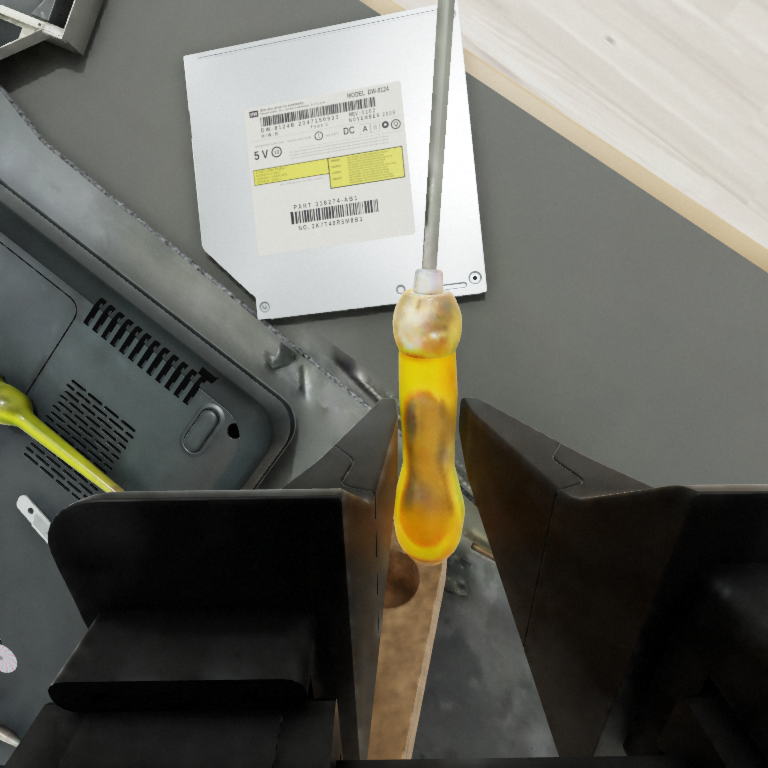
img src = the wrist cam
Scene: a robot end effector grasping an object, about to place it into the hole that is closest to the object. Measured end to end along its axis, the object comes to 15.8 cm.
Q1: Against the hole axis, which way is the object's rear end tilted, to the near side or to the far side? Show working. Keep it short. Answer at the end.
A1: If it were straight, the object would be seen about 37° from end-on
It's seen about 45° from end-on
Its rear end leans 45 - 37 = 8° to the far side, so its leading end points to the near side
So: Far side
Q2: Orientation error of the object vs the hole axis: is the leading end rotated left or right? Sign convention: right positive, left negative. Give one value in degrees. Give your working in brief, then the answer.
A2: Leading end at (427, 552)
50 mm back along its center line: (430, 408)
If it were straight, that would be at (433, 422)
The difference has a component of 1.3 px left
At about 3.88 px/mm, that's 1.3 / 3.88 = 0.3 mm
Its rear end leans asin(0.3 / 50) = 0° that way
So: 0
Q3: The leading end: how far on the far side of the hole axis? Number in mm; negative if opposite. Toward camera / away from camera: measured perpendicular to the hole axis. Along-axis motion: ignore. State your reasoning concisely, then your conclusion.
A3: Leading end at (427, 552), hole at (386, 576)
Gap along the axis ≈ 19.8 mm
Pushed straight in, it lands at (426, 589)
Its miss has a component of 12.6 px to the near side
Scale that way ≈ 2.7 px/mm
Offset = 12.6 / 2.7 = 4.7 mm
So: -4.7
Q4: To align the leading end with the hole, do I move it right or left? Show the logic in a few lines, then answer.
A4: Leading end at (427, 552), hole at (386, 576)
Gap along the axis ≈ 19.8 mm
Pushed straight in, it lands at (426, 589)
Its miss has a component of 39.6 px right
Scale that way ≈ 2.91 px/mm
Offset = 39.6 / 2.91 = 13.6 mm
So: Left
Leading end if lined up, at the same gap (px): (385, 538)
